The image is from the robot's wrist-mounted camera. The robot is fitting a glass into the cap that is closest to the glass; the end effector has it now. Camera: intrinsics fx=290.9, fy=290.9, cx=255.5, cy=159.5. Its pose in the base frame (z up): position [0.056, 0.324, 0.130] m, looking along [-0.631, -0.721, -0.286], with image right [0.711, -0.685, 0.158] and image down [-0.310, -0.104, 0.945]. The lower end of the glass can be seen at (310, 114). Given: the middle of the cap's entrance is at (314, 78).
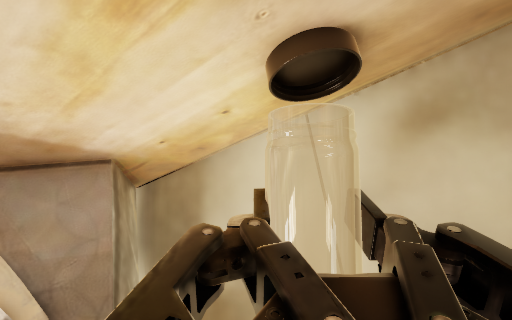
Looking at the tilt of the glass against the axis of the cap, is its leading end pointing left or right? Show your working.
Leading end at (310, 114)
50 mm back along its center line: (311, 210)
If it were straight, that would be at (332, 208)
The difference has a component of 21.2 px left
At about 2.05 px/mm, that's 21.2 / 2.05 = 10.3 mm
Its rear end leans asin(10.3 / 50) = 12° that way, so its leading end points right
Final answer: right
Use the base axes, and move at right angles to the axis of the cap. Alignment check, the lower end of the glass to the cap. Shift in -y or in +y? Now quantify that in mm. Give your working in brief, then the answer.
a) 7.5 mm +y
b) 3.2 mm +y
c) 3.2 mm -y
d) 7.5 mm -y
Move right ≈ 6.6 mm, along [0.89, -0.46, 0.00]
Move away from the camera ≈ 0.2 mm, along [-0.46, -0.89, 0.00]
y: 6.6 × -0.46 + 0.2 × -0.89 = -3.2 mm
Final answer: c
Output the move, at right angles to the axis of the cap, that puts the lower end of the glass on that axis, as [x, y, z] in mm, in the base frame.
[5.8, -3.2, 0.0]
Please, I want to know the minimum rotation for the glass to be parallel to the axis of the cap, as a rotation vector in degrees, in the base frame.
[-2, 14, 0]
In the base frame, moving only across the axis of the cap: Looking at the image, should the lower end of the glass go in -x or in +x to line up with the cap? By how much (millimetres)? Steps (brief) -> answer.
Move right ≈ 6.6 mm, along [0.89, -0.46, 0.00]
Move away from the camera ≈ 0.2 mm, along [-0.46, -0.89, 0.00]
x: 6.6 × 0.89 + 0.2 × -0.46 = 5.8 mm
Final answer: +x, 5.8 mm
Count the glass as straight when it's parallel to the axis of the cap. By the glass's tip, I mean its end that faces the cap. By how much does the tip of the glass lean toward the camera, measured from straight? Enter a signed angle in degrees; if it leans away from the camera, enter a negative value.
9°
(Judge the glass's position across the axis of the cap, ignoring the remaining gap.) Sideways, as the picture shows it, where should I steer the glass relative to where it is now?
Further right
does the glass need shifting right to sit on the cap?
yes
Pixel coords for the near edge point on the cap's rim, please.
(309, 53)
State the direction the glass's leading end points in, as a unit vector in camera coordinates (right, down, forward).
[0.00, -1.00, 0.09]
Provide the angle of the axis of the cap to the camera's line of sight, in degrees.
61 degrees
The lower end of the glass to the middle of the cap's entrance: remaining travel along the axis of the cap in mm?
19.8 mm
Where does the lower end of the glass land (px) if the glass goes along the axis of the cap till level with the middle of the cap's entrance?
(302, 82)
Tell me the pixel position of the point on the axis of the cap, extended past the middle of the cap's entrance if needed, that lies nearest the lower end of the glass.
(322, 111)
